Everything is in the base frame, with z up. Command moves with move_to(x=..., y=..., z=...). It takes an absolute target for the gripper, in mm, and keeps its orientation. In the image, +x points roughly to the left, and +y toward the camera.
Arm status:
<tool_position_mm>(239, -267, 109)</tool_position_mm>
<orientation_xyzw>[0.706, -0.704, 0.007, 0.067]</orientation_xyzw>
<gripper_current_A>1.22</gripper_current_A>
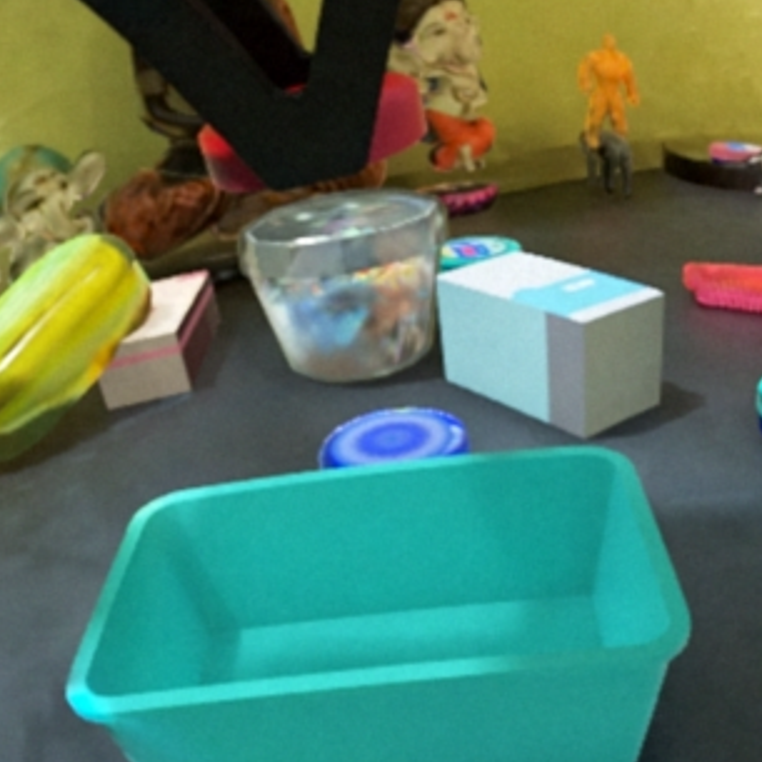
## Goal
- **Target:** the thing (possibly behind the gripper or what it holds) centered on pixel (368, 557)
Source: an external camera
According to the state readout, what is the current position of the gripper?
(239, -267, 109)

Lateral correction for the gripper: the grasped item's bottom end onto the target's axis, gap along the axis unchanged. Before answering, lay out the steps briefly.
Now at (239, -267, 109)
Move by (1, 19, 0)
x: 239 + 1 = 240
y: -267 + 19 = -248
z: 109 + 0 = 109
So: move_to(x=240, y=-248, z=109)
